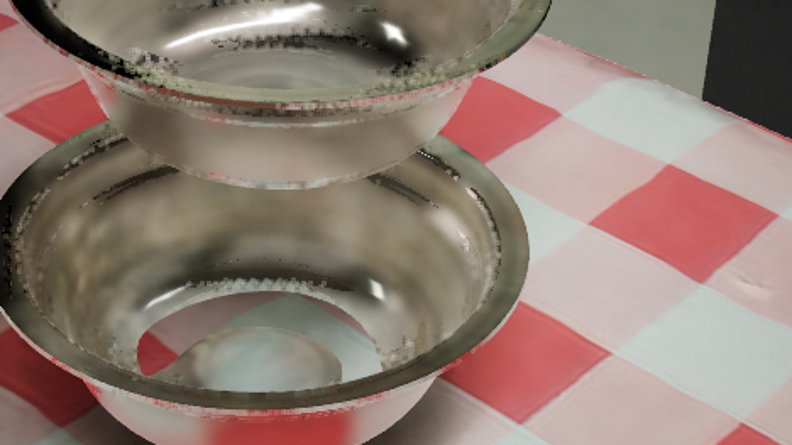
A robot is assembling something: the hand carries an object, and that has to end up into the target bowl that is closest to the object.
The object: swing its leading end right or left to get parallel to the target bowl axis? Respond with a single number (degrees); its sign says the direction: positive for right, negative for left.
1
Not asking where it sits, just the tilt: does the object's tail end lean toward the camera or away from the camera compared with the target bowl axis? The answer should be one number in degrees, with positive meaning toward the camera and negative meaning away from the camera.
0
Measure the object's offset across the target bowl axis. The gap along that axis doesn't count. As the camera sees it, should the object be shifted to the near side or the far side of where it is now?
the near side
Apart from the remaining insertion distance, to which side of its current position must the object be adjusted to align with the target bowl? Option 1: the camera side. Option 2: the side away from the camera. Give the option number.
1
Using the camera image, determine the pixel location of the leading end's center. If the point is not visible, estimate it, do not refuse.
(277,114)
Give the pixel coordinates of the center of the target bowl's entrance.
(256,236)
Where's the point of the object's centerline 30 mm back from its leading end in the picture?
(279,11)
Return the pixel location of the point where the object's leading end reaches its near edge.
(277,192)
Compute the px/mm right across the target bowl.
4.1
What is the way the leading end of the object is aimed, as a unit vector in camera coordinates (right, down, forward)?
[-0.06, 0.82, 0.58]
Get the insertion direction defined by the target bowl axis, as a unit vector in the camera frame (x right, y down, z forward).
[-0.05, 0.81, 0.58]
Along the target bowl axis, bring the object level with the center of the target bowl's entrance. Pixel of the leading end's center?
(277,162)
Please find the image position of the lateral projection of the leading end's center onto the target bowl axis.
(256,186)
